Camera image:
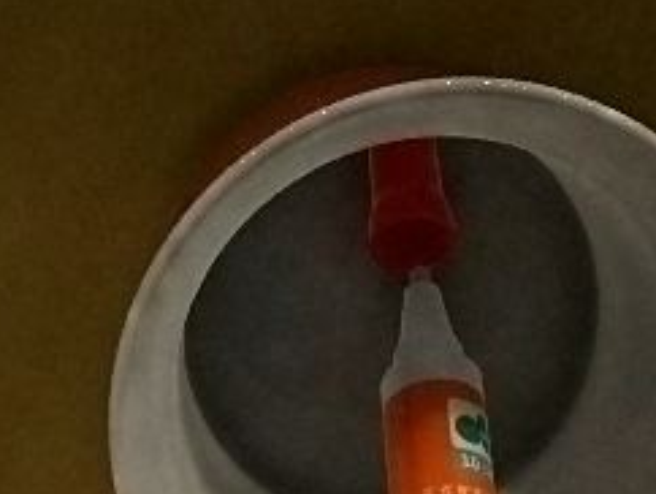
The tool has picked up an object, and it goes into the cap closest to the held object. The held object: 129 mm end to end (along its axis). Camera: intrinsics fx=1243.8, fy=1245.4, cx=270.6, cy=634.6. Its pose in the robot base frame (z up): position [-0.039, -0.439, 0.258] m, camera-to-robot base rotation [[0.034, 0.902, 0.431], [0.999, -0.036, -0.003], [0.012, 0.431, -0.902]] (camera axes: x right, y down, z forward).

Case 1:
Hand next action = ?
Tilt the object's back end 4 deg to the far side, pivoting on its leading end. Then guide it straight in.
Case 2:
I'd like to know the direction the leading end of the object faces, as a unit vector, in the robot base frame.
[-0.60, 0.01, -0.80]
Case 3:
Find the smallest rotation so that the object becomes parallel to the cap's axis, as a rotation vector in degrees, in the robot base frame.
[-1, 4, 1]
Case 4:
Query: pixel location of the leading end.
(419, 271)
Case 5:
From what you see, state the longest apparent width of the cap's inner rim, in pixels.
73
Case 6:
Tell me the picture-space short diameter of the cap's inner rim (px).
50
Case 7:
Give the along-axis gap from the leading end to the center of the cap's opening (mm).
4.4
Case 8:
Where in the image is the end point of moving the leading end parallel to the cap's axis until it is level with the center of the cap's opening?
(417, 251)
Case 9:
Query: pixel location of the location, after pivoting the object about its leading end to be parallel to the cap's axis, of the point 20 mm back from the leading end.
(429, 365)
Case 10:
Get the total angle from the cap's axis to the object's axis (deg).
4
